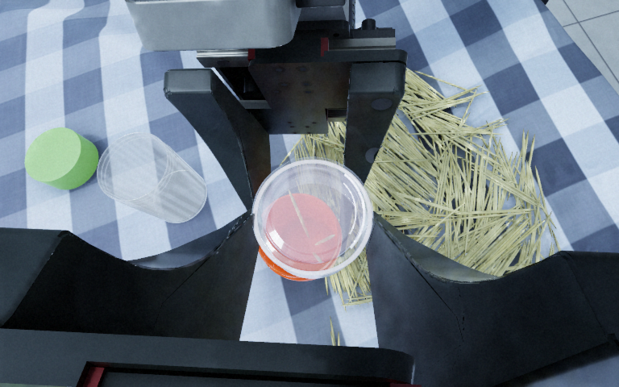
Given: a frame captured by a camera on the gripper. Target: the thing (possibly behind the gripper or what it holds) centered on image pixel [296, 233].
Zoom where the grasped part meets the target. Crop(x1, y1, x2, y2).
crop(220, 110, 410, 300)
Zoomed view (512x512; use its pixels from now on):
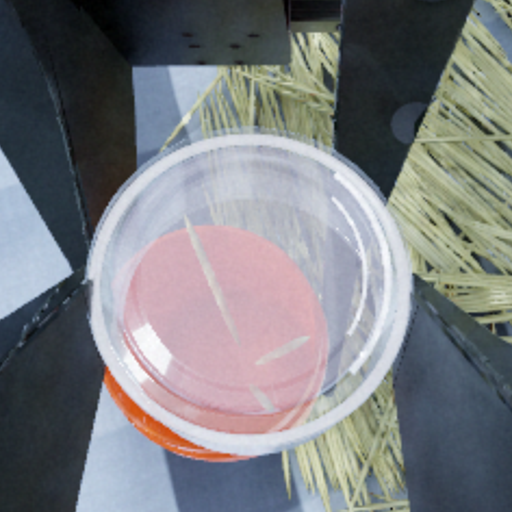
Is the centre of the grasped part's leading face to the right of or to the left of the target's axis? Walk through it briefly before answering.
Bottom at (249, 318), target at (207, 332)
Gap along the axis ≈ 12.4 mm
Pushed straight on, it lands at (255, 331)
Its miss has a component of 48.0 px to the right
Scale that way ≈ 5.11 px/mm
Offset = 48.0 / 5.11 = 9.4 mm
Answer: right
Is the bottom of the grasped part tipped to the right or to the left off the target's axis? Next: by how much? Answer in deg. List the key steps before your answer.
Bottom at (249, 318)
30 mm back along its center line: (248, 278)
If it were straight, that would be at (231, 278)
The difference has a component of 17.0 px to the right
At about 6.65 px/mm, that's 17.0 / 6.65 = 2.6 mm
Its back end leans asin(2.6 / 30) = 5° that way, so its bottom points to the left
Answer: left, 5 deg
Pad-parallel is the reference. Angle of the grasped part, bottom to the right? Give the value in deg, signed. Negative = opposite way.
0
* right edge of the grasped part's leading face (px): (382, 318)
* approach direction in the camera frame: [0.10, 0.30, 0.95]
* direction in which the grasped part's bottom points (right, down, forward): [0.01, 0.30, 0.95]
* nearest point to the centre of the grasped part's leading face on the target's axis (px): (198, 319)
